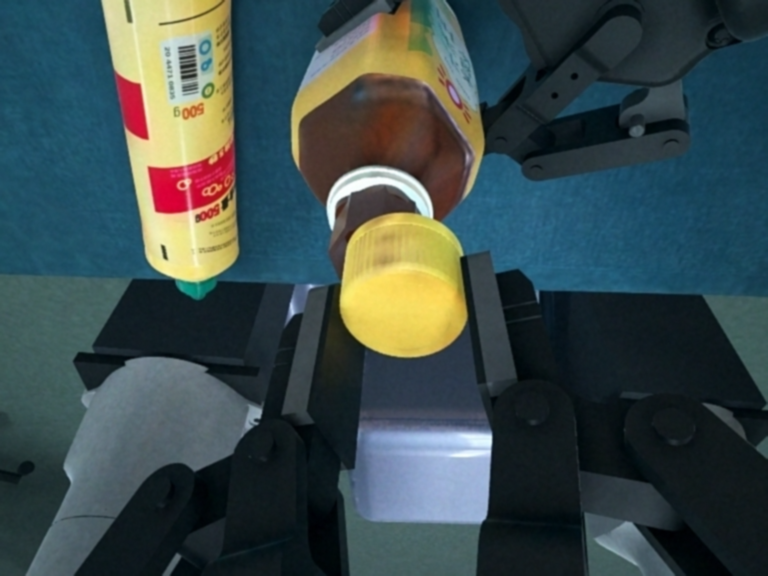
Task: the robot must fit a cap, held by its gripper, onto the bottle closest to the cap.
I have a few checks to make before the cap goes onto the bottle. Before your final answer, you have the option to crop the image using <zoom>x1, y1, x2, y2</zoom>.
<zoom>270, 110, 520, 360</zoom>
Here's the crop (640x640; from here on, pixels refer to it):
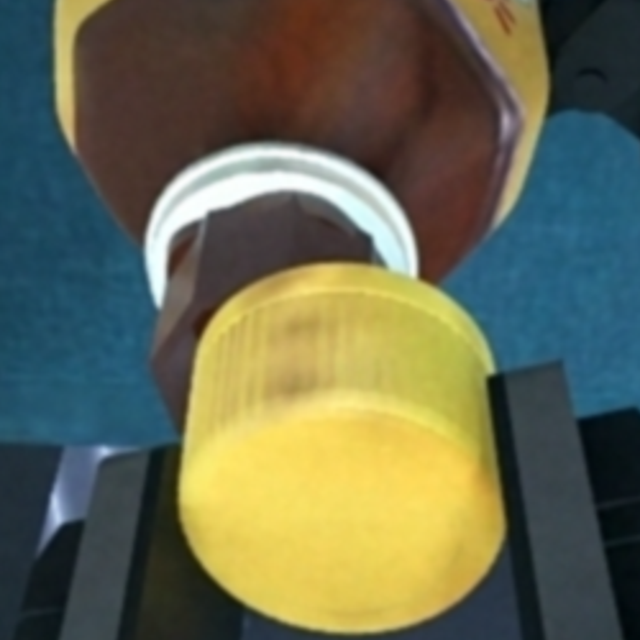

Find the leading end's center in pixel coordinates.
(341,389)

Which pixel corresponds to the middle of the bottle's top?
(270,381)

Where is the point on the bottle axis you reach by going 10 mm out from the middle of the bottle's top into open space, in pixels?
(264,448)

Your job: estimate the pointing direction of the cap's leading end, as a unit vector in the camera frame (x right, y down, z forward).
[0.04, -0.68, 0.74]

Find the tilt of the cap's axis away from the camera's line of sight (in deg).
40°

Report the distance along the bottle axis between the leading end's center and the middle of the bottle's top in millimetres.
3 mm

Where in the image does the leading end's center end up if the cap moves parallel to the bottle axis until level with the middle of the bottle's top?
(341,368)

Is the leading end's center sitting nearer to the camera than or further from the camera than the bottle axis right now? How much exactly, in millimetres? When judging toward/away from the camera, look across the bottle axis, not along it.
Nearer, 2 mm

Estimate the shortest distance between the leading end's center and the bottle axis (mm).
7 mm
